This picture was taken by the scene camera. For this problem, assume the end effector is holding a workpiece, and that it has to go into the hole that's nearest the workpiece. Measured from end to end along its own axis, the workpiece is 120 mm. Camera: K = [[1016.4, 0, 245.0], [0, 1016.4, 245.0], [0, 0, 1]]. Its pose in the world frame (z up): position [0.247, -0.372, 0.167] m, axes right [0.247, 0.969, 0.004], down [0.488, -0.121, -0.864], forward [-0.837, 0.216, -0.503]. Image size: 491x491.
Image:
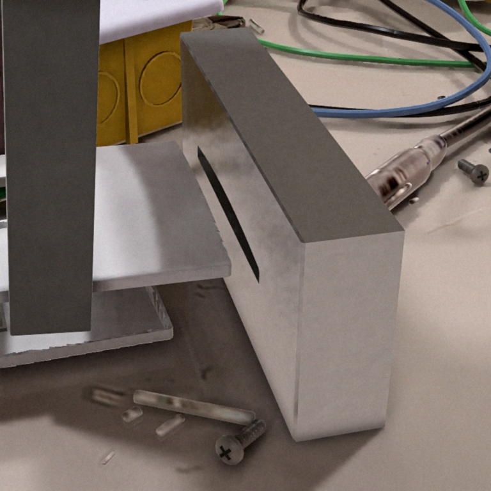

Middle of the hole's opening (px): (225, 203)
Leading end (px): (201, 197)
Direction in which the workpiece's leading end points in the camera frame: [0.97, -0.10, 0.22]
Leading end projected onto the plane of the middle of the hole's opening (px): (226, 194)
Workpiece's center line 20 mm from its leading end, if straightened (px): (135, 204)
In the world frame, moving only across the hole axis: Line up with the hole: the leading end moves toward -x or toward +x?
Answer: -x
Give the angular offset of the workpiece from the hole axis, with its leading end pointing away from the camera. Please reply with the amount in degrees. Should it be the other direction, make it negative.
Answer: 0
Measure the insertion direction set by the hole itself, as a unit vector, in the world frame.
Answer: [0.00, 1.00, 0.00]
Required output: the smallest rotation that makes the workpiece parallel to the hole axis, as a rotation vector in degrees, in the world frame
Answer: [1, 0, 0]
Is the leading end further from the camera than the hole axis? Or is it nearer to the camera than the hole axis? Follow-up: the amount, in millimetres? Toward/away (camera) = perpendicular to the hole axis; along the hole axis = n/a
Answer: Nearer, 3.3 mm
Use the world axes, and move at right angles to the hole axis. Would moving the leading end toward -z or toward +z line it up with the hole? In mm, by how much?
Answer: -z, 3.8 mm
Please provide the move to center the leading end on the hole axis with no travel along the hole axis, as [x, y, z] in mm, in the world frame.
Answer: [-1.6, 0.0, -3.8]
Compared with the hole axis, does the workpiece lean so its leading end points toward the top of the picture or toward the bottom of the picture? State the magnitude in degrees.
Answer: Down, 1 degree
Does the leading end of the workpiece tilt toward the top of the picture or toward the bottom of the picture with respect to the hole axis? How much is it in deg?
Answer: Down, 1 degree
